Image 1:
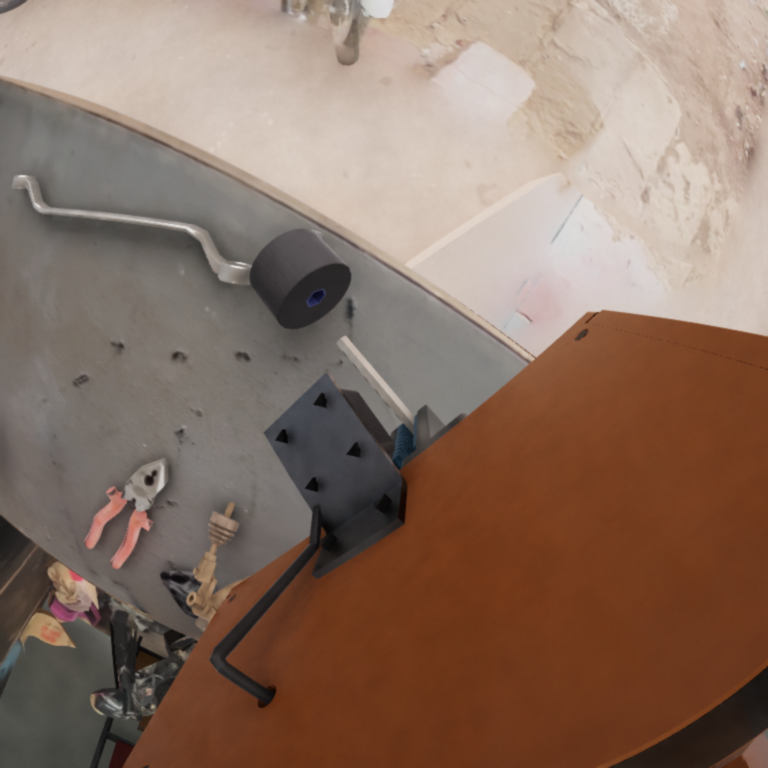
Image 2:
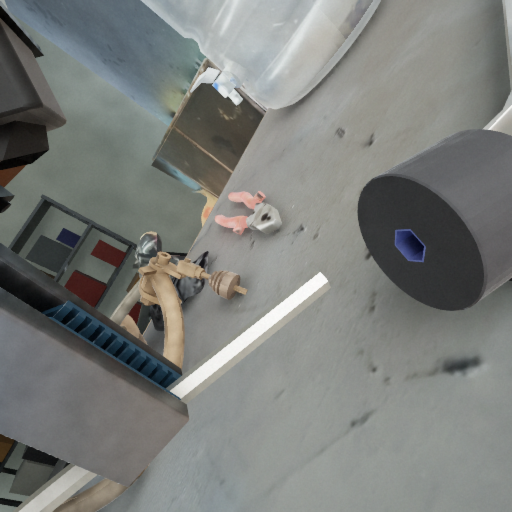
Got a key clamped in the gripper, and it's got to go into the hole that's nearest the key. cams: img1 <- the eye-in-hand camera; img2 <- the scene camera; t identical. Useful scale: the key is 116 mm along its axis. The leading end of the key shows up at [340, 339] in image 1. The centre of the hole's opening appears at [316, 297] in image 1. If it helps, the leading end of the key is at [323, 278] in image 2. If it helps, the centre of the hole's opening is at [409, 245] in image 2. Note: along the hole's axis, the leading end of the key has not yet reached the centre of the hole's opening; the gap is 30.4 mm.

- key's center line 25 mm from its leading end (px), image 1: [372, 376]
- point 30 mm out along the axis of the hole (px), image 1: [348, 335]
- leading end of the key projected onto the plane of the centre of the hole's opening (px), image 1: [308, 300]
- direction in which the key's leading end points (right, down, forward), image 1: [-0.65, -0.76, 0.06]

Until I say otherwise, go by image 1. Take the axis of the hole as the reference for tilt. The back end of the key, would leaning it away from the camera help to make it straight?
No

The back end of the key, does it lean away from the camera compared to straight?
Yes
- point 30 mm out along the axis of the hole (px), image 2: [335, 293]
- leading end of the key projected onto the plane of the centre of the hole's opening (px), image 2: [397, 232]

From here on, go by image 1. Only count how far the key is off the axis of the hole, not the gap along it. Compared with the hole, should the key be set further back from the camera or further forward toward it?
Further back
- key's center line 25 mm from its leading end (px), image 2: [260, 329]
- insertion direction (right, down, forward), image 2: [0.85, -0.49, 0.20]

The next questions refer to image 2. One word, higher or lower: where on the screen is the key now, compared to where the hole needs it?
higher

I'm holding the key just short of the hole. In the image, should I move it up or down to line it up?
down
